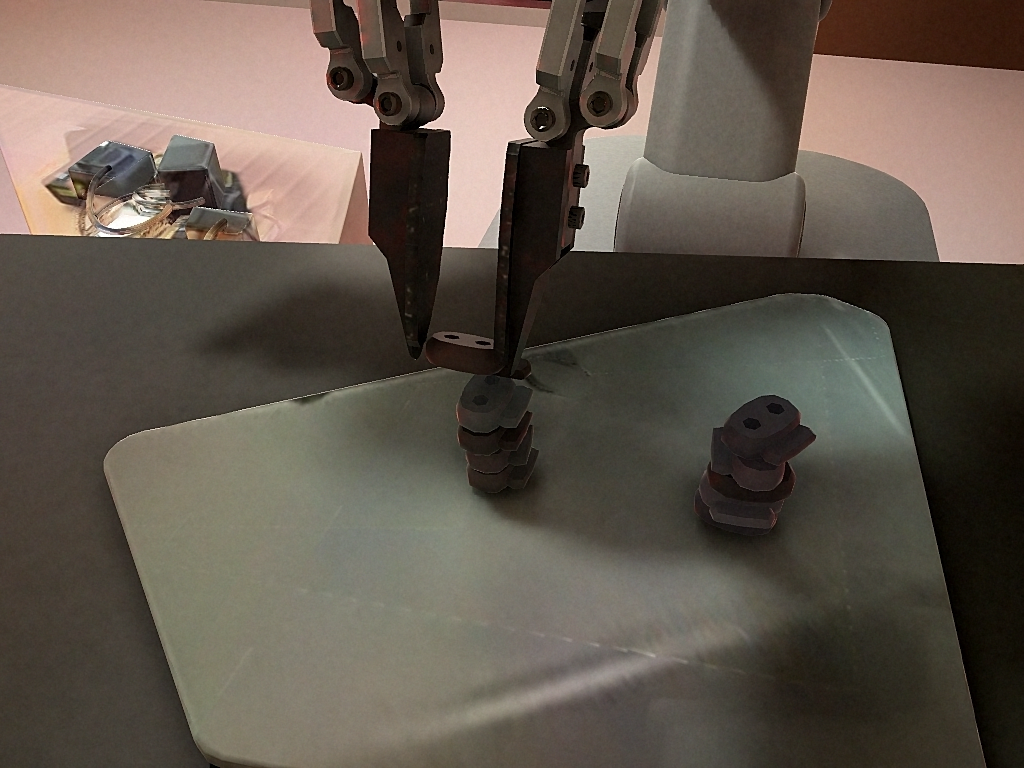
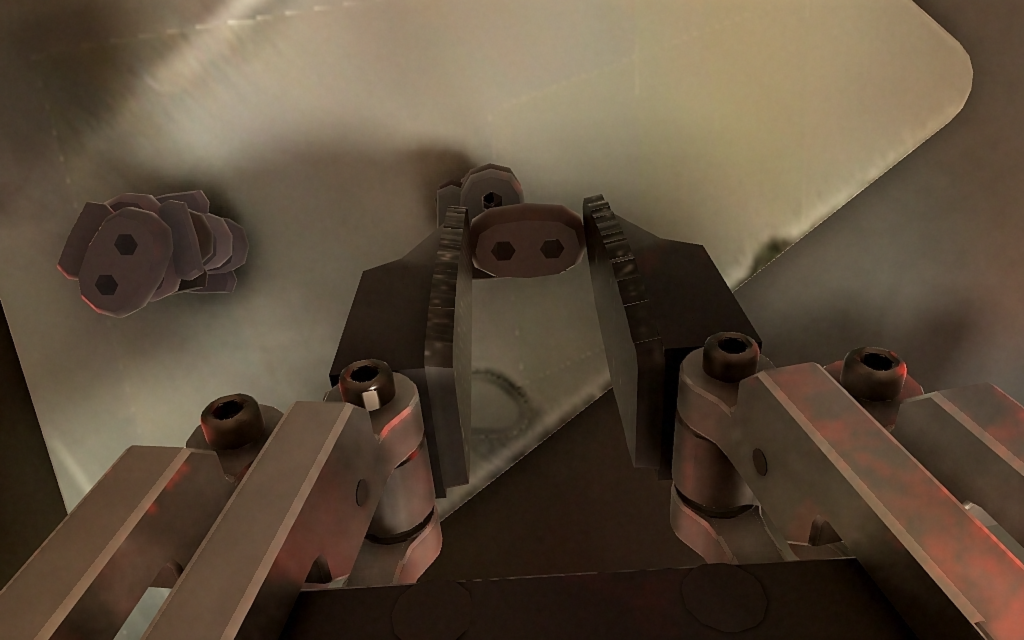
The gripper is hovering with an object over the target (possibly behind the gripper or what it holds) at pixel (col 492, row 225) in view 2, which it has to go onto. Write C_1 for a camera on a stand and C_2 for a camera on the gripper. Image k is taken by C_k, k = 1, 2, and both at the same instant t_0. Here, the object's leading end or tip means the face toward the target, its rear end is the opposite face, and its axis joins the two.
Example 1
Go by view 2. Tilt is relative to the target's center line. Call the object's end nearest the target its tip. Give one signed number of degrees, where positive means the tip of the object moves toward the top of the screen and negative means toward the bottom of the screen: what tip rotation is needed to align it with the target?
-23
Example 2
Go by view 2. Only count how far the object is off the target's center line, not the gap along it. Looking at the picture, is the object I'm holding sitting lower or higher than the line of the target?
lower
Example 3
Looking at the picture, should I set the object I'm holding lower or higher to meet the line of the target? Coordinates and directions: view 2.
higher
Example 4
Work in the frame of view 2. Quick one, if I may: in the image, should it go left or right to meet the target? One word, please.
left
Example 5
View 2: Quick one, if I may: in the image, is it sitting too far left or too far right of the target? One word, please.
right
